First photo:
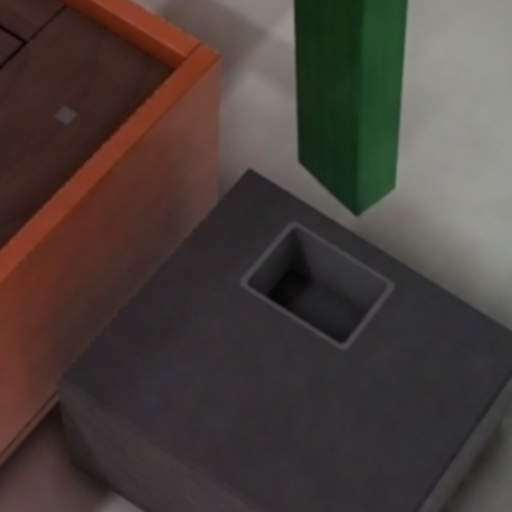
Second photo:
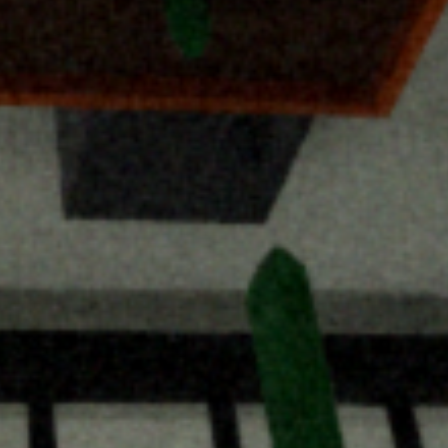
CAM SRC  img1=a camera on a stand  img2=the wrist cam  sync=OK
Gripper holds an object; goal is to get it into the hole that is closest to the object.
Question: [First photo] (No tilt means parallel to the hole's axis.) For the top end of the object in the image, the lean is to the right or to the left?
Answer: left

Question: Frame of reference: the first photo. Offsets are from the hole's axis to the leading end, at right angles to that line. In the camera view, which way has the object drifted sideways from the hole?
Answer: To the right

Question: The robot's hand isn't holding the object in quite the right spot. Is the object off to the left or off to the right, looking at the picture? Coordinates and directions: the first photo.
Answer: It's off to the right.

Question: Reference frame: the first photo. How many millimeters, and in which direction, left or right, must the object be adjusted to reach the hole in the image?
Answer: 2 mm, left

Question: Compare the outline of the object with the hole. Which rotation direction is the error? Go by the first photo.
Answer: Clockwise

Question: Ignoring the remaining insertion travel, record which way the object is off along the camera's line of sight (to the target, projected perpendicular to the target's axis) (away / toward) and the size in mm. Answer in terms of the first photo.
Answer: Toward, 1 mm

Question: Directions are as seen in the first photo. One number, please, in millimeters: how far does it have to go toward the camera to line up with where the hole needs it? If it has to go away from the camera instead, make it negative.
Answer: -1 mm

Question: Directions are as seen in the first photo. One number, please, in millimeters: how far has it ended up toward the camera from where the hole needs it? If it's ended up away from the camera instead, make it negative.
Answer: +1 mm
